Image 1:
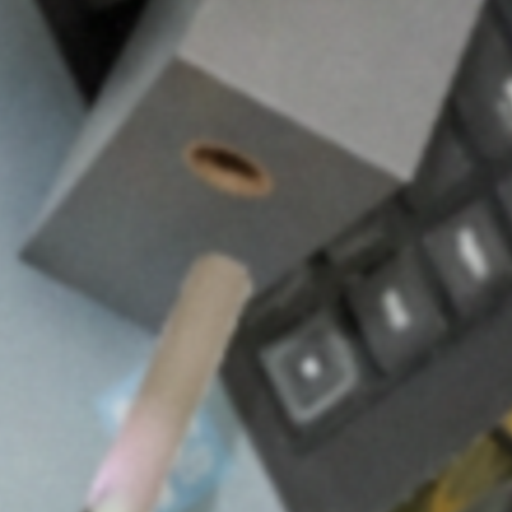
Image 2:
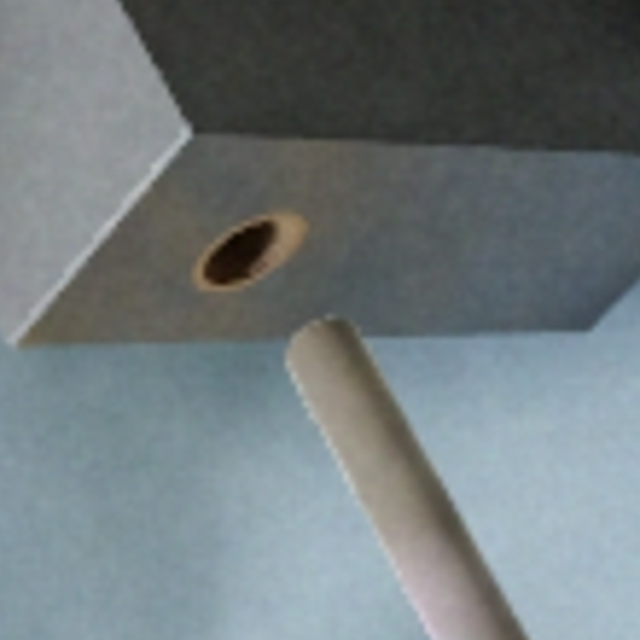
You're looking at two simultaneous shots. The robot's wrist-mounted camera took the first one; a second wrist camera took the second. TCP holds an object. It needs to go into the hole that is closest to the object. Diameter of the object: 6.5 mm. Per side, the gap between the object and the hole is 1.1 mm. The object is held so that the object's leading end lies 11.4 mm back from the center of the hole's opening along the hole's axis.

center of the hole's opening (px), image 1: x=227, y=169
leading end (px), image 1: x=226, y=266
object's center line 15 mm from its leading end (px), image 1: x=172, y=388
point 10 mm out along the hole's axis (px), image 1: x=193, y=244
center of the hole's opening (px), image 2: x=249, y=252
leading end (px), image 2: x=315, y=334
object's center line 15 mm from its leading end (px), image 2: x=399, y=490
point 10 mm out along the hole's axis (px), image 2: x=302, y=348
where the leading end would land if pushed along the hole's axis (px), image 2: x=253, y=223
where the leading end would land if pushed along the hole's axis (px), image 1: x=265, y=178

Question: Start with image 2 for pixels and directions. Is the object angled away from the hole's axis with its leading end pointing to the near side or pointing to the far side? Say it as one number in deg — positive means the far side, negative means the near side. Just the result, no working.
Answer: 0.7

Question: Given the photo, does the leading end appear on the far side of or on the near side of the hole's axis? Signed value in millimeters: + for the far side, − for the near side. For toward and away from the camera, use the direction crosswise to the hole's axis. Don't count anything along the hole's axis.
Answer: -4

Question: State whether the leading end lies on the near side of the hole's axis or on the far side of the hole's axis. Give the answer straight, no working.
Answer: near side

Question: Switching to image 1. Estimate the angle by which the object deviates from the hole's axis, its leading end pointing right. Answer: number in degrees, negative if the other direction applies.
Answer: -0.2
